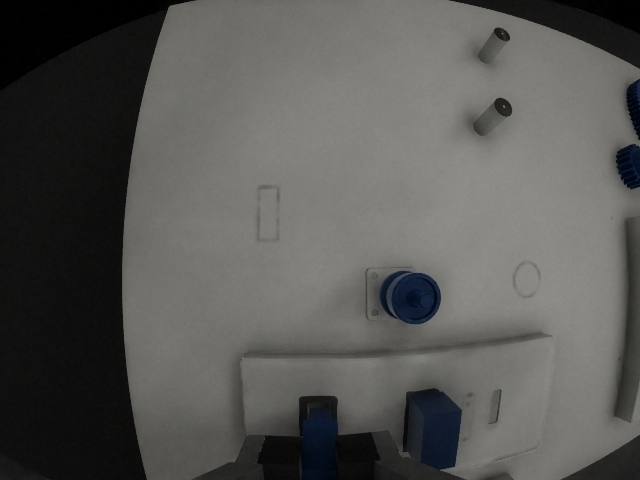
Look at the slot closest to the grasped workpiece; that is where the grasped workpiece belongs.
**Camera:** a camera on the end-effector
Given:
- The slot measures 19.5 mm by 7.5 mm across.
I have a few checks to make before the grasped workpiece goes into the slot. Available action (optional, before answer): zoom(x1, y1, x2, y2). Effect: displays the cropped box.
zoom(260, 350, 390, 480)
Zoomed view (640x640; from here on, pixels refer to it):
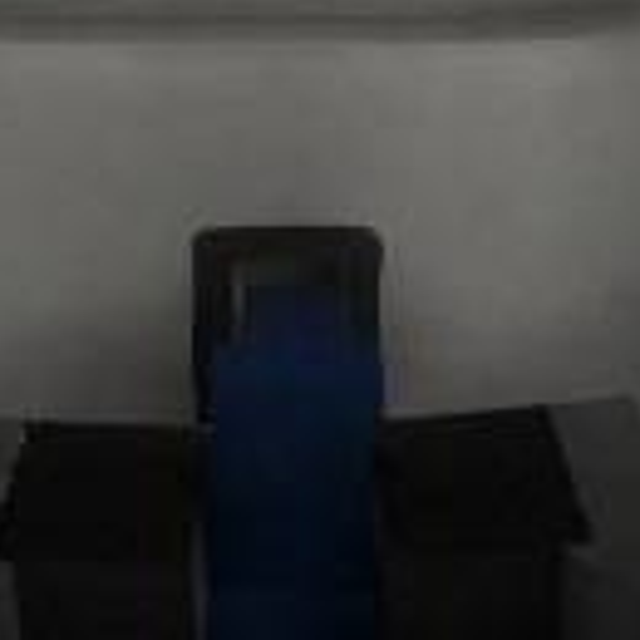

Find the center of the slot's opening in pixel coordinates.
(287, 386)

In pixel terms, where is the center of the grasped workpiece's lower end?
(293, 402)

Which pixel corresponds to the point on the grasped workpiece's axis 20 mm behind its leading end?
(294, 588)

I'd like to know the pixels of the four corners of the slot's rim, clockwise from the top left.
(229, 260), (343, 259), (343, 501), (234, 502)

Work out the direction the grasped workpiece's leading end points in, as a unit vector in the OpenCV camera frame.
[0.00, 0.02, 1.00]

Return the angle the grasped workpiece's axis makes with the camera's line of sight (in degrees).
33°

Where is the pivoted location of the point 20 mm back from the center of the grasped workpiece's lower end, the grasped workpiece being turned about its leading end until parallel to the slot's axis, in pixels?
(293, 565)

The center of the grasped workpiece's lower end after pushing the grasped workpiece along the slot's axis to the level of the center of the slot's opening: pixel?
(293, 381)

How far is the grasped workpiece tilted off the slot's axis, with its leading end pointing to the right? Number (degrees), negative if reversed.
0

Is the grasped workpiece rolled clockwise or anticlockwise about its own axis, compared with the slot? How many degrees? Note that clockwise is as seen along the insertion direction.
clockwise, 1°

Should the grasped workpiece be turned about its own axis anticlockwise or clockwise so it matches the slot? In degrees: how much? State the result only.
anticlockwise, 1°

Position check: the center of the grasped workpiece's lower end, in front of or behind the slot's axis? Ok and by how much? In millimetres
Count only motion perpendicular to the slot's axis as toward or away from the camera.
in front, 0.4 mm

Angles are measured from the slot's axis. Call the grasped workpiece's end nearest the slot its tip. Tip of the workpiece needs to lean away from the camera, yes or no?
Yes

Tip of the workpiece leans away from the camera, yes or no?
No
